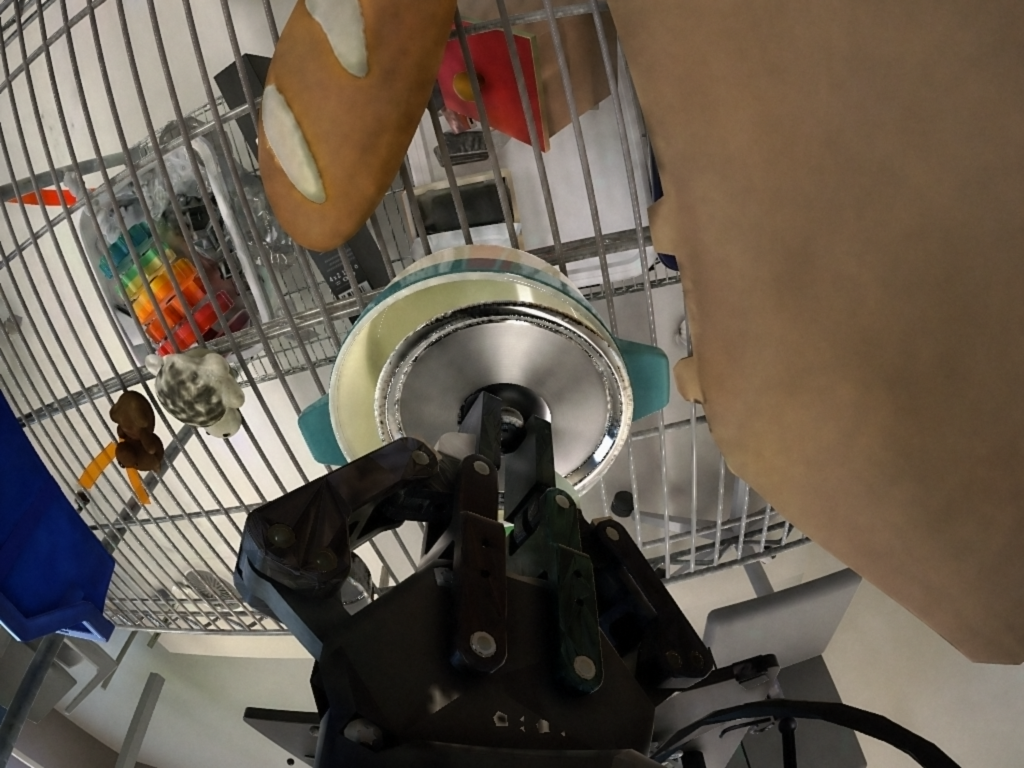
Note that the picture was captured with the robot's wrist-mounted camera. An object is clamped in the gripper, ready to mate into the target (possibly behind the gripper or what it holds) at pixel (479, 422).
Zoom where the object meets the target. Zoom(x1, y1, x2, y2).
zoom(230, 20, 830, 620)
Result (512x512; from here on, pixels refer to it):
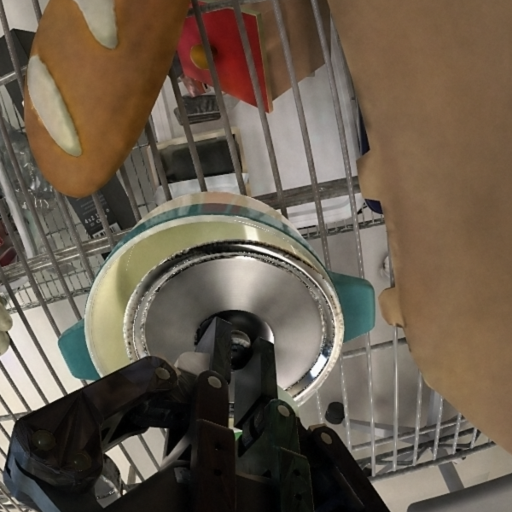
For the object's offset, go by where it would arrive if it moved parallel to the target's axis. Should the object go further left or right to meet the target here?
left
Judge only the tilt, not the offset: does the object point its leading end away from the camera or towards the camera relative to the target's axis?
Towards
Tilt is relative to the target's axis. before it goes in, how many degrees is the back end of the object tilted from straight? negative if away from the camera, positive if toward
-3°
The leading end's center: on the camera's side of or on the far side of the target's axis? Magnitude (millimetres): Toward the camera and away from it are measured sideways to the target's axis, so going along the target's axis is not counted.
8.1 mm to the camera's side
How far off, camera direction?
8.1 mm too close to the camera.
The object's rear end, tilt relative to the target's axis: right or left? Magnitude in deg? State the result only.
1° left
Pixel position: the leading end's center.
(233, 337)
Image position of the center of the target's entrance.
(212, 343)
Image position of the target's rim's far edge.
(214, 432)
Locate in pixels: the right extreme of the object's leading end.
(327, 337)
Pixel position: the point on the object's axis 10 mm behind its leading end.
(233, 351)
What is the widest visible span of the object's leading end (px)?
189
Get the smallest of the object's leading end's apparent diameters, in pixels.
152
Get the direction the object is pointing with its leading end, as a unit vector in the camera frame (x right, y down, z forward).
[-0.02, -0.55, 0.84]
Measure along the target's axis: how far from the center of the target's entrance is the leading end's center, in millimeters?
7.1 mm
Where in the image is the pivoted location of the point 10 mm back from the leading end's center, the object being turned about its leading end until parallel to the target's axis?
(234, 350)
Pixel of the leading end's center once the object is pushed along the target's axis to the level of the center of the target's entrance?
(233, 329)
